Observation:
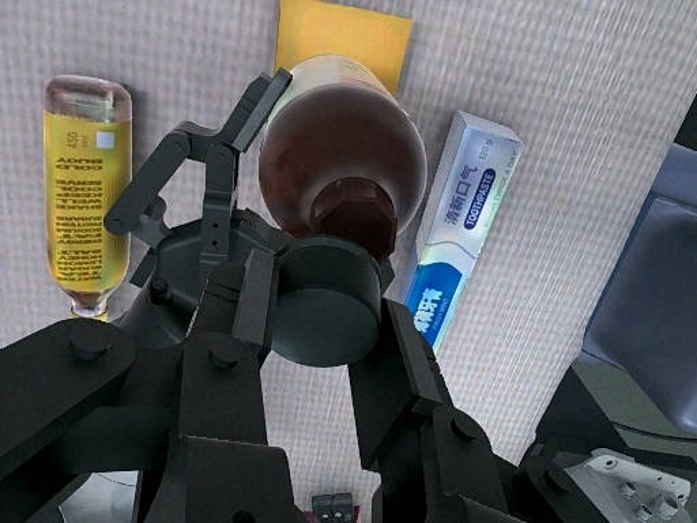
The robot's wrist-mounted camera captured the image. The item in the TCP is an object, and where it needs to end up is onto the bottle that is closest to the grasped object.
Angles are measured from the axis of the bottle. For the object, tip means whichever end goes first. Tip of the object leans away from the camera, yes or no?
No
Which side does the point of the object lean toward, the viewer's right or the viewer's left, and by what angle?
The viewer's right, 8°
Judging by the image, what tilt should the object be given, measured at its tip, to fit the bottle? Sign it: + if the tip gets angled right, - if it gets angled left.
-8°
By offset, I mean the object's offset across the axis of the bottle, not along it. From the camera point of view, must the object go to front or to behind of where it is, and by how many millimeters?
To front, 6.7 mm
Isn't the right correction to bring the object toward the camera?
Yes
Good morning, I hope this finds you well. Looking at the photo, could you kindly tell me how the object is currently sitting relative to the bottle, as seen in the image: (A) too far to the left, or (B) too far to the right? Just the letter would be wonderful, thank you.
A
